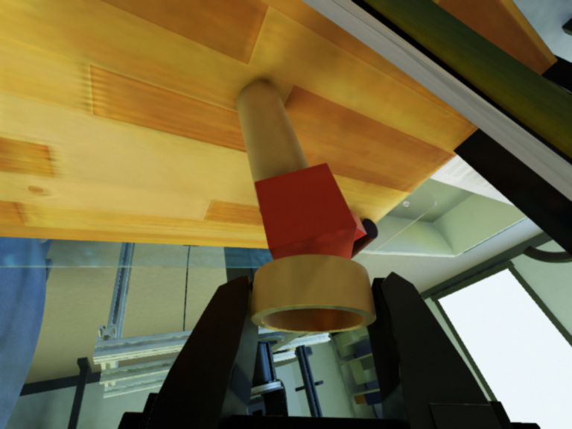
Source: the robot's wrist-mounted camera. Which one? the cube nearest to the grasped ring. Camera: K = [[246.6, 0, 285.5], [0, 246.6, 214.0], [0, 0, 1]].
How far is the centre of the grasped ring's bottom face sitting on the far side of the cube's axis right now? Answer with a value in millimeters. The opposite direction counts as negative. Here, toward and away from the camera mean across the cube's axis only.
4.8
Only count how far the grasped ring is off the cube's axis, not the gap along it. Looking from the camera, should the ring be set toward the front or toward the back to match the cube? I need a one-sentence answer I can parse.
It should be set toward the front.
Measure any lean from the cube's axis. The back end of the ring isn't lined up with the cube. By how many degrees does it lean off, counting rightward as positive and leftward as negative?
-13.9°
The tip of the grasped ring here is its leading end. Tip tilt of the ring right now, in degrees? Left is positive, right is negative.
-13.9°
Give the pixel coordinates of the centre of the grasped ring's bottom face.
(310, 278)
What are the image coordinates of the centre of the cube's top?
(315, 256)
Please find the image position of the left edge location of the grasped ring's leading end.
(257, 282)
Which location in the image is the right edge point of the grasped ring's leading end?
(368, 274)
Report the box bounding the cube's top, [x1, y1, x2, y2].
[268, 224, 358, 281]
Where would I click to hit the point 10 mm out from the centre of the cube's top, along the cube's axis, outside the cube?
(324, 283)
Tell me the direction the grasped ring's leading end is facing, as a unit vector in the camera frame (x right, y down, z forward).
[0.01, -0.82, 0.58]
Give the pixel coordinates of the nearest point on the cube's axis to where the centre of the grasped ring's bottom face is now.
(319, 270)
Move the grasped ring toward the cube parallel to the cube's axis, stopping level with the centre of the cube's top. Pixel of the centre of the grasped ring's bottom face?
(306, 265)
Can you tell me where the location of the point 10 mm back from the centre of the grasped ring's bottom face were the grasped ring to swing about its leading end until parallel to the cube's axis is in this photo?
(318, 306)
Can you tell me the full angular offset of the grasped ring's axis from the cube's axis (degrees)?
14.0
